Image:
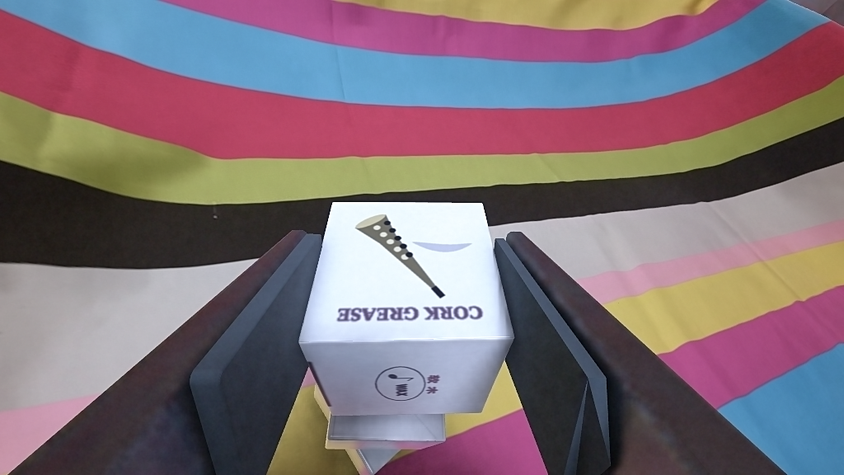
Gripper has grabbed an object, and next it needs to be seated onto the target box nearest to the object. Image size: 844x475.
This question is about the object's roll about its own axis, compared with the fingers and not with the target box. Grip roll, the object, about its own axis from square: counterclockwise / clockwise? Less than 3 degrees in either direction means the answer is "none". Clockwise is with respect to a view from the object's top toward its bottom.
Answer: none
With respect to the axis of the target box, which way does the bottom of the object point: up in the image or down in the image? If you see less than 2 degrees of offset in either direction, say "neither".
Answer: Down
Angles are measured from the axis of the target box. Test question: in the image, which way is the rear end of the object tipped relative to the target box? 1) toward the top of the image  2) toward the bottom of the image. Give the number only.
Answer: 1
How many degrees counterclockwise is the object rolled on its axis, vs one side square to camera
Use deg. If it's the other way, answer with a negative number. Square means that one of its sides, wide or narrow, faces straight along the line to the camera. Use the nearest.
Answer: 0
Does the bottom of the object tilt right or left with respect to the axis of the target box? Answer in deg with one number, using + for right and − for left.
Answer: 13
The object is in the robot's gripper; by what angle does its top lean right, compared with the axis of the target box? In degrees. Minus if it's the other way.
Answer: -13
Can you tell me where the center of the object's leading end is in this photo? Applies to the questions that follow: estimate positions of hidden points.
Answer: (407, 345)
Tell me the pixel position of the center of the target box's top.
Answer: (392, 369)
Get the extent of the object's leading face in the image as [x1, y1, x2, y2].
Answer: [331, 292, 482, 416]
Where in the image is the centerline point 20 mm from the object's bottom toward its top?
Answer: (407, 307)
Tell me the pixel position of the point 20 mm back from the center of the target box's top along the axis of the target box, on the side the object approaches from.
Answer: (404, 353)
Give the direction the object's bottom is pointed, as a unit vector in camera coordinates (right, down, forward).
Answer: [-0.03, 0.72, 0.70]
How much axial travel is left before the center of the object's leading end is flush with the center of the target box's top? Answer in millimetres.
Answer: 27.7 mm
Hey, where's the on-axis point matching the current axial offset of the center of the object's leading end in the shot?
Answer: (409, 345)
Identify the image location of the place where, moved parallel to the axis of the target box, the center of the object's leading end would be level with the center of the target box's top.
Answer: (390, 369)
